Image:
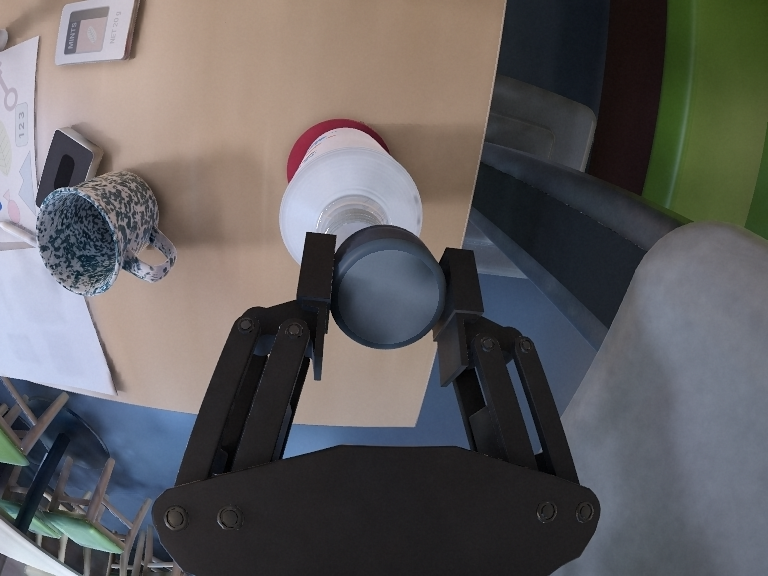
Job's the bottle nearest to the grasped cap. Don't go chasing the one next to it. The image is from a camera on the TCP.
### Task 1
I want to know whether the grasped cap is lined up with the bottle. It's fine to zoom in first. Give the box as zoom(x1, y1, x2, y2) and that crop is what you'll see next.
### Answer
zoom(230, 130, 450, 350)
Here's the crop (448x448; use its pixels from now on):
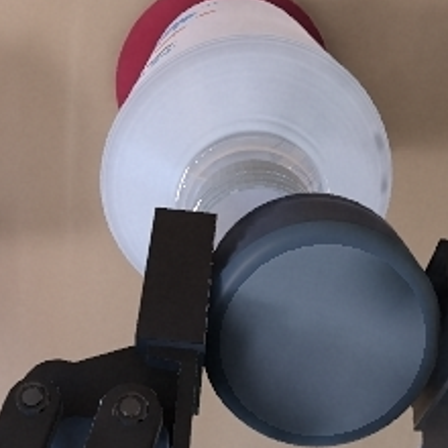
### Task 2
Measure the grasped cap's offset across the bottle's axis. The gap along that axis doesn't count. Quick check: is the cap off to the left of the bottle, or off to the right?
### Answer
It's off to the right.
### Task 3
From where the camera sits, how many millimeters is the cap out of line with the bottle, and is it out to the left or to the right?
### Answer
6.7 mm, to the right
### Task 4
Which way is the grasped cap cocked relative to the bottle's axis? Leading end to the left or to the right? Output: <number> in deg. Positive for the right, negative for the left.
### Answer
0
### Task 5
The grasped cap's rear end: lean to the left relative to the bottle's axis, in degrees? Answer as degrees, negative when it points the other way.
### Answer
0
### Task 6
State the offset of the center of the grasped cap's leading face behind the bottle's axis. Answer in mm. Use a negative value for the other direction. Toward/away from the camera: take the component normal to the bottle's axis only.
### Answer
-3.0
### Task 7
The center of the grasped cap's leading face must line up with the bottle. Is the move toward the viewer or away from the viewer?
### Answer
away
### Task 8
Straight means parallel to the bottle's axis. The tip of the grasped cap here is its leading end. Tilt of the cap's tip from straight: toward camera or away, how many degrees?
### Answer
Away, 7°
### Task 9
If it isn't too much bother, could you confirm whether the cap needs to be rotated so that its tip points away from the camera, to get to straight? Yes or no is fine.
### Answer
No
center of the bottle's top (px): [257, 248]
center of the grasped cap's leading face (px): [310, 297]
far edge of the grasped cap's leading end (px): [328, 391]
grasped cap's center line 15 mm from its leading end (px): [321, 336]
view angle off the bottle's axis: 23°
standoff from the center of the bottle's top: 28.9 mm
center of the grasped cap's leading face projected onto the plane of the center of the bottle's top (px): [291, 225]
